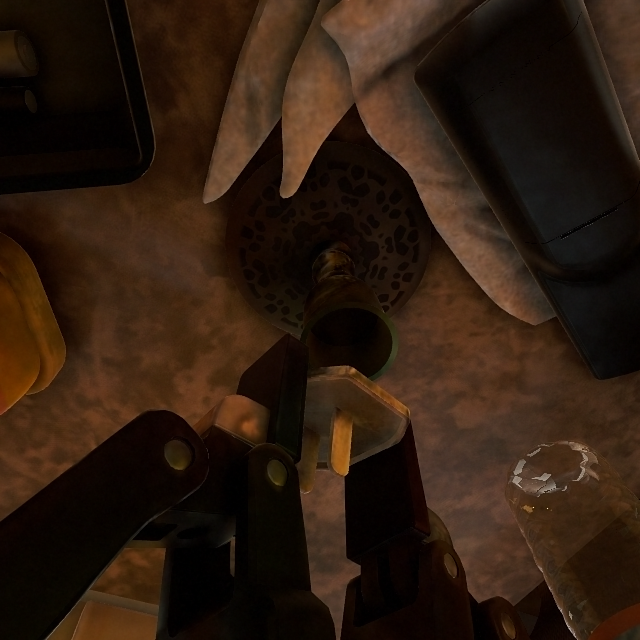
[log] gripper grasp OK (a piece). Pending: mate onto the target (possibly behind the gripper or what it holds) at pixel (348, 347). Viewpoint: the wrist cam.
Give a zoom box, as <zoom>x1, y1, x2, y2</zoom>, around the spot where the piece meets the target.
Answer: <zoom>190, 230, 490, 530</zoom>
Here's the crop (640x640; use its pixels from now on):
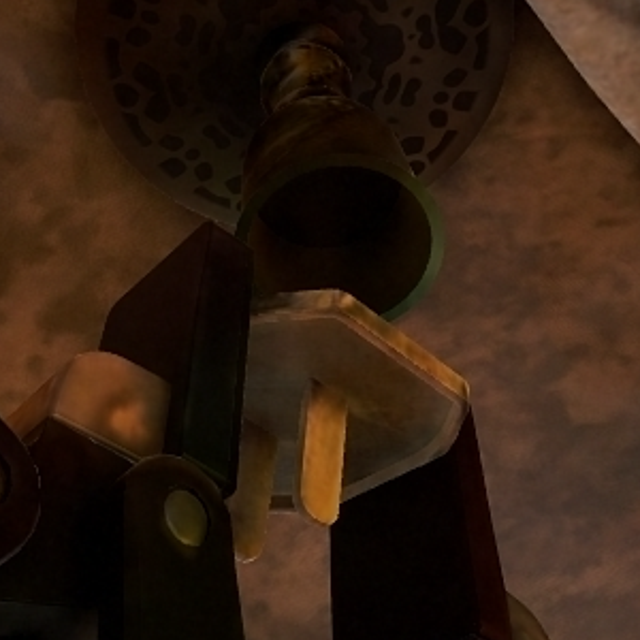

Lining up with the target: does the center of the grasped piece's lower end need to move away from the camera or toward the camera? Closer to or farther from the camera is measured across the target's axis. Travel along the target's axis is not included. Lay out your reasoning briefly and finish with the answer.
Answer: Leading end at (292, 401), target at (339, 249)
Gap along the axis ≈ 18.8 mm
Pushed straight on, it lands at (283, 315)
Its miss has a component of 56.9 px away from the camera
Scale that way ≈ 5.93 px/mm
Offset = 56.9 / 5.93 = 9.6 mm
=> toward

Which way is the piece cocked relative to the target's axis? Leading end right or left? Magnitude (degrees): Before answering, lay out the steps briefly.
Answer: Leading end at (292, 401)
10 mm back along its center line: (283, 470)
If it were straight, that would be at (297, 457)
The difference has a component of 16.6 px left
At about 8.47 px/mm, that's 16.6 / 8.47 = 2.0 mm
Its rear end leans asin(2.0 / 10) = 12° that way, so its leading end points right
=> 12° right

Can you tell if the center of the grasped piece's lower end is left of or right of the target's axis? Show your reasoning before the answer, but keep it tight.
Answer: Leading end at (292, 401), target at (339, 249)
Gap along the axis ≈ 18.8 mm
Pushed straight on, it lands at (283, 315)
Its miss has a component of 64.8 px left
Scale that way ≈ 7.09 px/mm
Offset = 64.8 / 7.09 = 9.1 mm
=> left

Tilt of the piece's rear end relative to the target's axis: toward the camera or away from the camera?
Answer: away

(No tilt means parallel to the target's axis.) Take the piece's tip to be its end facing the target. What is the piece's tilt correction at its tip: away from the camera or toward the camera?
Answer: The tip needs 12° away from the camera.
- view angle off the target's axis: 32°
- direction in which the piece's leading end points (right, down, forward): [0.11, -0.66, 0.75]
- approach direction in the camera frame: [-0.05, -0.47, 0.88]
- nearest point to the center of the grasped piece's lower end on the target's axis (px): (355, 330)
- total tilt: 16°
